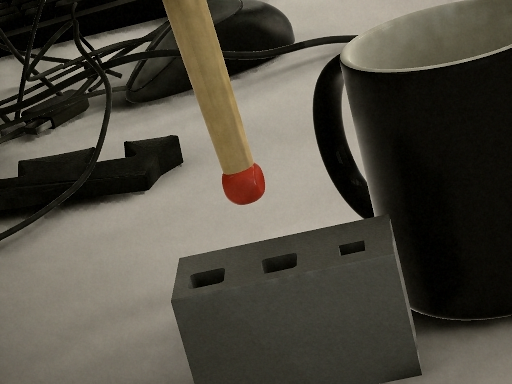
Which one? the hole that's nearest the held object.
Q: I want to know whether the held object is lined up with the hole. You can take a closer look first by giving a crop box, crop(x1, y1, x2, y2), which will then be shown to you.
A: crop(120, 84, 420, 384)
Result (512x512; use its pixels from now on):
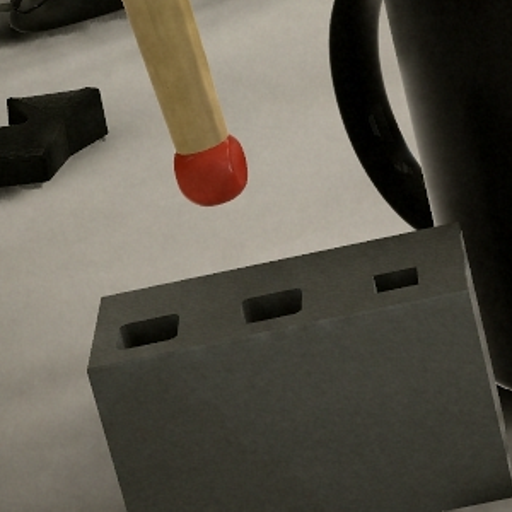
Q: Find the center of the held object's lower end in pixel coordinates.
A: [220, 198]
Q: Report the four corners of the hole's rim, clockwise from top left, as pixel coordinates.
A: [241, 299], [302, 287], [301, 312], [239, 325]
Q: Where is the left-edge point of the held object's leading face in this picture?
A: [192, 207]
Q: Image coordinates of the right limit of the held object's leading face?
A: [248, 189]
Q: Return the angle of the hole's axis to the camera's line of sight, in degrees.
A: 67°
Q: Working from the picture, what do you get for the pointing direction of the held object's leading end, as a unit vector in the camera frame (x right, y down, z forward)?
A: [0.29, 0.90, 0.33]
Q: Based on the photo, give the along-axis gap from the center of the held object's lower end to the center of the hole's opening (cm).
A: 2.78 cm
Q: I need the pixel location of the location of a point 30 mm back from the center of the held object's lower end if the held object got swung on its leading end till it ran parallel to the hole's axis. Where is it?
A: [183, 57]
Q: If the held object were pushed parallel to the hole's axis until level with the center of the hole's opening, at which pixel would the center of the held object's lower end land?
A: [253, 323]
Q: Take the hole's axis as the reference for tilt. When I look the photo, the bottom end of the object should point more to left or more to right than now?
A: left
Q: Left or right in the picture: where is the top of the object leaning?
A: Left
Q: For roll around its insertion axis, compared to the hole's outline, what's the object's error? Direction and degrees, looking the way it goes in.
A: Clockwise 11°
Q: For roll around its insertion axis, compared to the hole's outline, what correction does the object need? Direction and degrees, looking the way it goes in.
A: Counterclockwise 11°
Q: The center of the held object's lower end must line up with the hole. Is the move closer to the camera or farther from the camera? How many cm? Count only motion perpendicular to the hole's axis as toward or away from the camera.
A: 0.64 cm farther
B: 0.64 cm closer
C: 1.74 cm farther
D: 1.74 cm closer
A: A
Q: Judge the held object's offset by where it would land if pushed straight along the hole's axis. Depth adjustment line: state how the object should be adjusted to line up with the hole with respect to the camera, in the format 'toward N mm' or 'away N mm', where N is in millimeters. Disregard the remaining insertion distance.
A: away 6.4 mm
